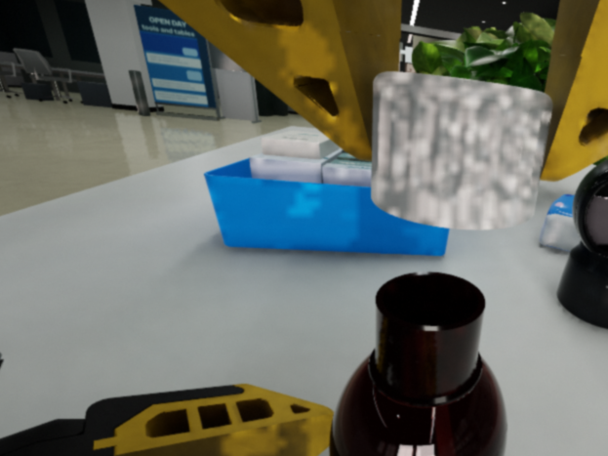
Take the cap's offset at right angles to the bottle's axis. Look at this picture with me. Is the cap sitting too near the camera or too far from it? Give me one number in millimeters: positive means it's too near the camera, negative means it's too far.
+8.0 mm
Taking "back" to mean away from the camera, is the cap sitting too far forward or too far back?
too far forward
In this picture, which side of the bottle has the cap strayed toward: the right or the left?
It has strayed toward the right.
